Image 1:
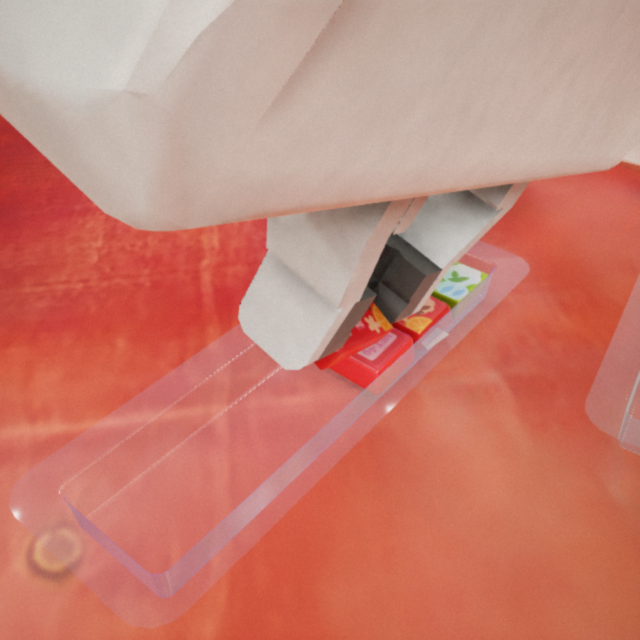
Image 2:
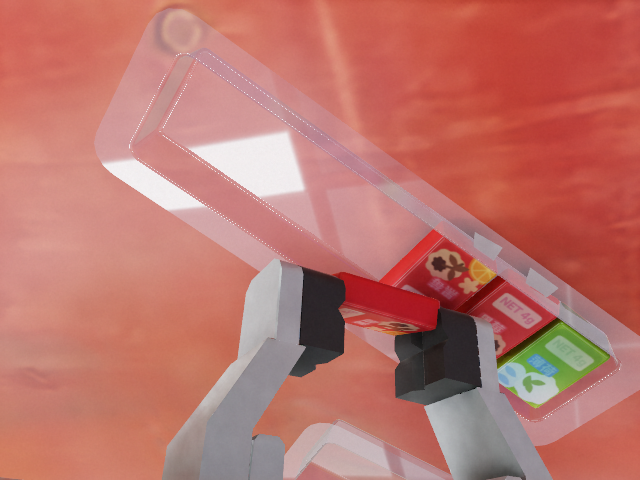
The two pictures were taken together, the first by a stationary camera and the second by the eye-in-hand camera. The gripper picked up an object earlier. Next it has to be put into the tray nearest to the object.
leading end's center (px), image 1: (327, 328)
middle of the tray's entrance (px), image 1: (318, 356)
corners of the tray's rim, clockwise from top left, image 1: (56, 490), (410, 230), (498, 265), (157, 580)
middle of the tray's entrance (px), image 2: (379, 260)
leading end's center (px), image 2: (372, 290)
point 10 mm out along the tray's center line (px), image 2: (373, 286)
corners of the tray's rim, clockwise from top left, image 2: (181, 51), (624, 366), (534, 423), (128, 152)
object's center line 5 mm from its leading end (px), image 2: (369, 312)
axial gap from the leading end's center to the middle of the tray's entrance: 9.0 mm
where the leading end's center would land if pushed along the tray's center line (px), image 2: (378, 266)
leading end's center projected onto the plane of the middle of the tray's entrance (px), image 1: (326, 358)

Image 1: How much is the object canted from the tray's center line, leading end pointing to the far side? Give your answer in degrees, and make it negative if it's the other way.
3

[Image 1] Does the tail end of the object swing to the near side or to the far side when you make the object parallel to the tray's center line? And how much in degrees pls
3 degrees to the far side

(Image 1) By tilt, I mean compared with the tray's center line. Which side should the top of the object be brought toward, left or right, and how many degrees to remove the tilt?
Left, 37°

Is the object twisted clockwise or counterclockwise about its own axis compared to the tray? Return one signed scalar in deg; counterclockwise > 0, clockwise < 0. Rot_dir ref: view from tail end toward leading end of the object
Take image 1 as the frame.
-1

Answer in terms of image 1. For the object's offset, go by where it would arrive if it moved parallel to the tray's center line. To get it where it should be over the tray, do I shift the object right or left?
left

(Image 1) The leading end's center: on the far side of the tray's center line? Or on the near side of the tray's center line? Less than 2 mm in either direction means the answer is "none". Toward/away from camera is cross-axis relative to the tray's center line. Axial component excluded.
none

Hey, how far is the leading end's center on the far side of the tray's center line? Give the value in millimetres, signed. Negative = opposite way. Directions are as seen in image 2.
1.9

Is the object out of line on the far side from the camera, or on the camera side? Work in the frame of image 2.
On the far side from the camera, 1.9 mm.
